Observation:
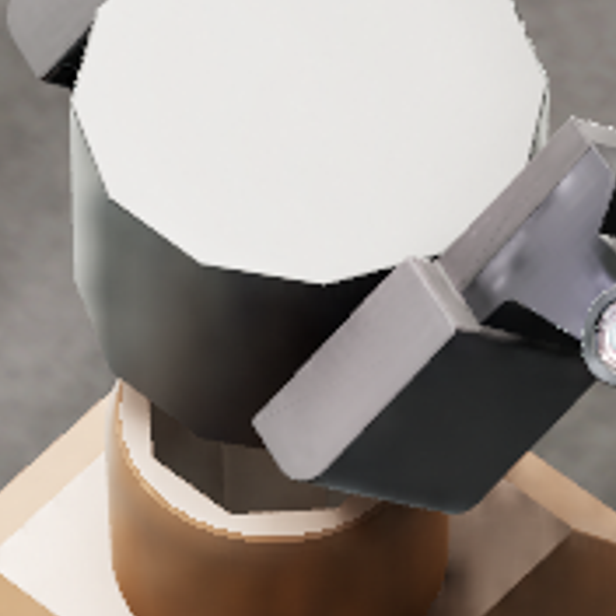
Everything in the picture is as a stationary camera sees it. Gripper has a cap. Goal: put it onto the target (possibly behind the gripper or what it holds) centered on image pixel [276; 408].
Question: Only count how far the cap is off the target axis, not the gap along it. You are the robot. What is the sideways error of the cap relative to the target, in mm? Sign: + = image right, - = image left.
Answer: +2.7 mm

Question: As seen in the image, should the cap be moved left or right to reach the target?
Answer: Left

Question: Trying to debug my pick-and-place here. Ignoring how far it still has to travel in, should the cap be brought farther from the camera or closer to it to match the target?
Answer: Closer

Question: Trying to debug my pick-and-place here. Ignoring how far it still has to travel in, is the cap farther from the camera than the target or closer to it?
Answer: Farther

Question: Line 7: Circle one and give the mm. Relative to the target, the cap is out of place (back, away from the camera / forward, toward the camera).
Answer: Back, away from the camera, 9.8 mm
